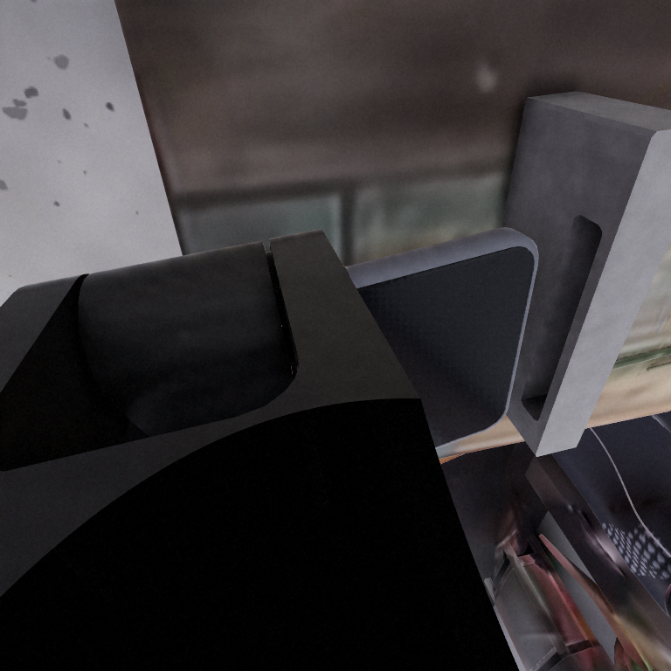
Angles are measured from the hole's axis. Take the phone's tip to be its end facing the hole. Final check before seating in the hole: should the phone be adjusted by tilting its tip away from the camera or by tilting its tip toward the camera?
It should be adjusted by tilting its tip 4° toward the camera.
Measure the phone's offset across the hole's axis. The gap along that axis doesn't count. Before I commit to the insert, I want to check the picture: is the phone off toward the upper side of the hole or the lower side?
It's off toward the upper side in the picture.
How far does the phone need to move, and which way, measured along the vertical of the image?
1.2 mm toward the bottom
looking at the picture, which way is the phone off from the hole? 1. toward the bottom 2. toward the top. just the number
2
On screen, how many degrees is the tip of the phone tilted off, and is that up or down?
5°, up
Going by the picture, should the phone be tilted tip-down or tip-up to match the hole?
tip-down
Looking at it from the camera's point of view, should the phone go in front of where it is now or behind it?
behind
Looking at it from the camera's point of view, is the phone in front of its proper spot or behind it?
front
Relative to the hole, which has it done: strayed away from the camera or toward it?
toward
